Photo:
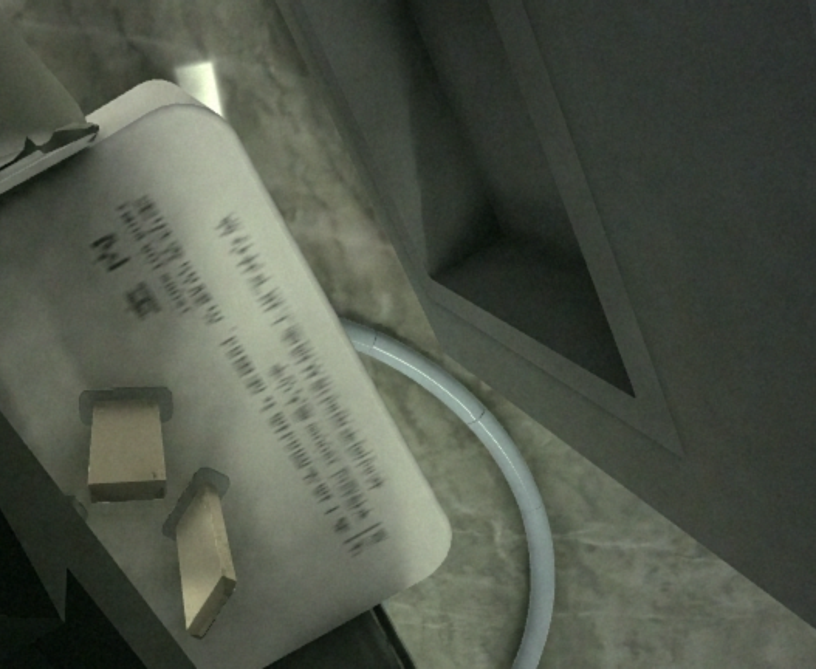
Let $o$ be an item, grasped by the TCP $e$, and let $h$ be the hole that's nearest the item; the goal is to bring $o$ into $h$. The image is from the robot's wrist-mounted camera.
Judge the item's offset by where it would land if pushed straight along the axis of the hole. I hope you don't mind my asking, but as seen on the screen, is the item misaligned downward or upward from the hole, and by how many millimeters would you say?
Downward, 4.0 mm
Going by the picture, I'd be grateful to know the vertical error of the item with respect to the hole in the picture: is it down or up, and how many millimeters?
Down, 4.0 mm
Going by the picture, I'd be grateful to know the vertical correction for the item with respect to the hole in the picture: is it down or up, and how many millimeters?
Up, 4.0 mm
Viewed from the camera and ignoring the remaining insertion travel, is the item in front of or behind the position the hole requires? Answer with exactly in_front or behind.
in_front
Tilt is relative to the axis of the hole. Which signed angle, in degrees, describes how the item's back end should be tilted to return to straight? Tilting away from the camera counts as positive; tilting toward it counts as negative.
-4.4°
